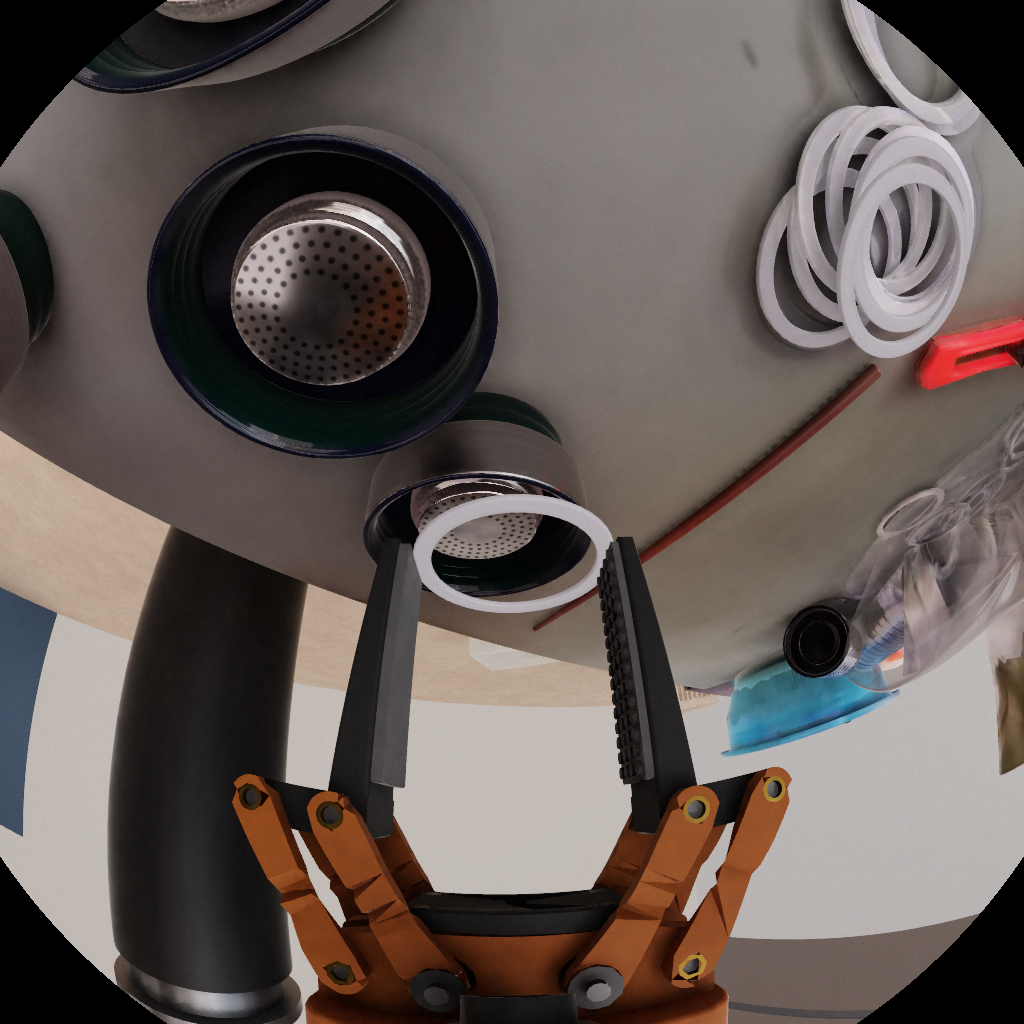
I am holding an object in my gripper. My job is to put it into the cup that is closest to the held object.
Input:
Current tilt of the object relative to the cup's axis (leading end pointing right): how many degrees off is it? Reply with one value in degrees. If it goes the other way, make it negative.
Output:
1

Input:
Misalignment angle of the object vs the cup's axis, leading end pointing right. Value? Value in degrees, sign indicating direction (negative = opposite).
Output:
1

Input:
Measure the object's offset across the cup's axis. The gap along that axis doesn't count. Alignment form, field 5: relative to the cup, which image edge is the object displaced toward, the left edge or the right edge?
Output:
Right edge

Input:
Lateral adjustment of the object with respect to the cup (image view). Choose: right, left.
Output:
Left

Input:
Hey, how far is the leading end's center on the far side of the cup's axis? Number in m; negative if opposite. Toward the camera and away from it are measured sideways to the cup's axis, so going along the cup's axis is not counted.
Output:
0.0004

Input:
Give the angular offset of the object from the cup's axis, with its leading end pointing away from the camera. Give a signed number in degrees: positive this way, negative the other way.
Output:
5
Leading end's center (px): [514, 561]
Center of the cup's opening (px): [477, 550]
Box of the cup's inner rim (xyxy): [369, 480, 586, 595]
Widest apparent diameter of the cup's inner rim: 217 px
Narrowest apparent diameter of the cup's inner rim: 115 px
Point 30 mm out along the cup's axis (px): [480, 647]
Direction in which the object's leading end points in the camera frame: [-0.03, -0.76, 0.65]
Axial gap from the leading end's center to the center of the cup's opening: 0.0042 m
